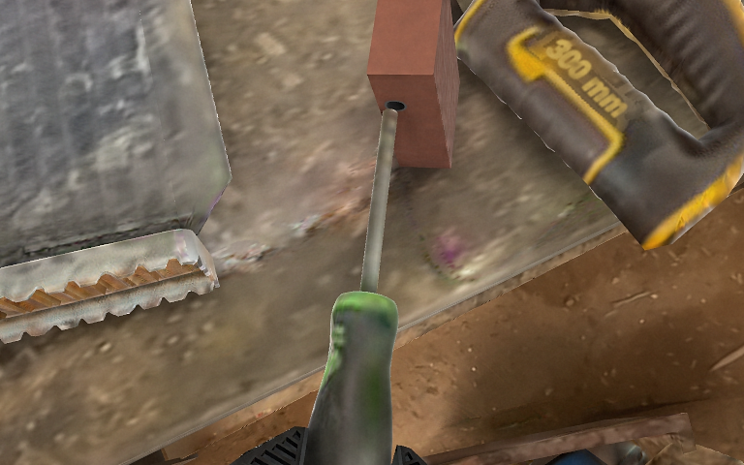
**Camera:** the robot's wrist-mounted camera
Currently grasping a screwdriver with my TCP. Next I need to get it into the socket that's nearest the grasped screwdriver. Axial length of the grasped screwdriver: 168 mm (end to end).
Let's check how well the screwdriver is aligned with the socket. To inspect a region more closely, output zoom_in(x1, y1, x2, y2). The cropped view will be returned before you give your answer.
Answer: zoom_in(350, 80, 450, 180)
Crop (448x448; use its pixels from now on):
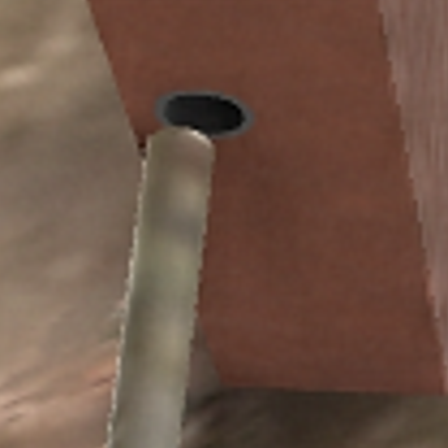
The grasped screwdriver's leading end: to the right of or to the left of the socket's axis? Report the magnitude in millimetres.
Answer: 1.5 mm left
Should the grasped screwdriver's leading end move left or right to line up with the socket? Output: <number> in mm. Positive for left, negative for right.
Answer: -1.5
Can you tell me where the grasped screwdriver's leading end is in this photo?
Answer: x=181, y=139
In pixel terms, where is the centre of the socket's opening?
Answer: x=203, y=114
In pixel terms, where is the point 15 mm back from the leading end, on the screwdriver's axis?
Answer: x=156, y=305
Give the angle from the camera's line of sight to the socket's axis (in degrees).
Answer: 61.1
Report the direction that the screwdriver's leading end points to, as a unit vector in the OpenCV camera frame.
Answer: [0.14, -0.94, 0.32]
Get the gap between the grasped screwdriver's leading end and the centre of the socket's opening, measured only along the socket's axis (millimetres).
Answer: 2.6
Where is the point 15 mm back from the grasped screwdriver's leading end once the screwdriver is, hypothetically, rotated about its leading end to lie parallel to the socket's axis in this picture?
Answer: x=159, y=307
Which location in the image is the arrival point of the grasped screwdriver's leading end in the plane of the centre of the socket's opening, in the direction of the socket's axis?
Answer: x=185, y=111
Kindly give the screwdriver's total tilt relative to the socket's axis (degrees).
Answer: 1.3
